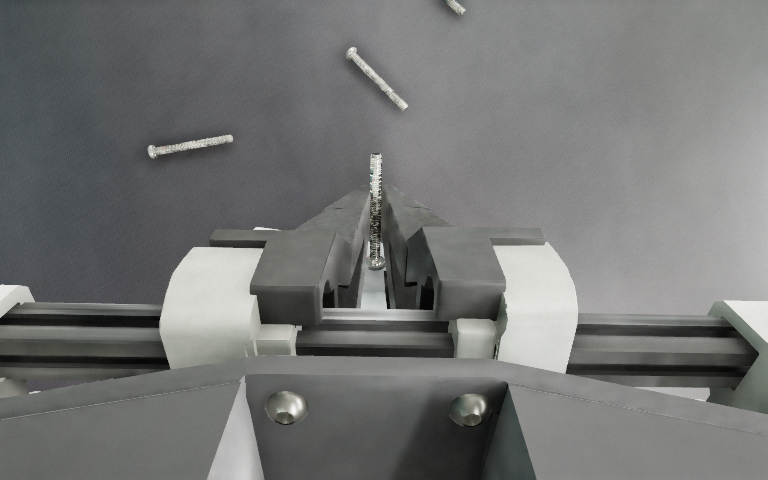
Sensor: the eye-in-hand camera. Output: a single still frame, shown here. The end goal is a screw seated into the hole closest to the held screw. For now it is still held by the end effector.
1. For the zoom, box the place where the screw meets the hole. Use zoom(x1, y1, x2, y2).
zoom(310, 170, 430, 290)
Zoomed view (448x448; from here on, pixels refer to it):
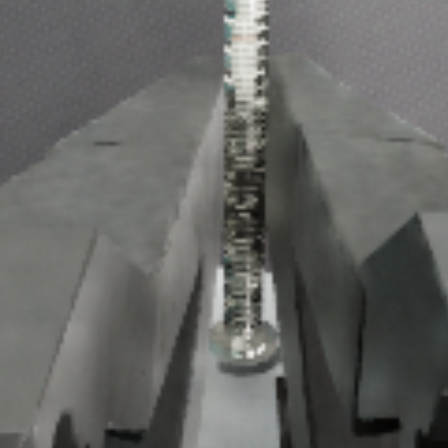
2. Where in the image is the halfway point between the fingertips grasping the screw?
(245, 145)
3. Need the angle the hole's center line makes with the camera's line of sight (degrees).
58
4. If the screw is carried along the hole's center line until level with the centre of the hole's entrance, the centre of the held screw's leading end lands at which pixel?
(242, 374)
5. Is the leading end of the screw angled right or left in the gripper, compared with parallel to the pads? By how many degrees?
1° right
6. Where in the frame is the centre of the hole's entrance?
(242, 354)
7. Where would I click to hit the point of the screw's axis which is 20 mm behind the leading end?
(245, 173)
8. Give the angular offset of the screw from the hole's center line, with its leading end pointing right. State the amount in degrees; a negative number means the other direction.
0
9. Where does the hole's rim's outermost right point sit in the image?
(282, 354)
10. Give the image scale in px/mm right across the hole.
9.7
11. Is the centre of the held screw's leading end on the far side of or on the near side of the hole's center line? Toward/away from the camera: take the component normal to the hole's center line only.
near side
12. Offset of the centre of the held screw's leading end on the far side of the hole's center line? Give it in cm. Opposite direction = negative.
-0.40
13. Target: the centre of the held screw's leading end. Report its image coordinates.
(242, 355)
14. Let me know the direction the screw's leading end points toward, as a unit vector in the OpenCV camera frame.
[-0.02, 0.89, 0.46]
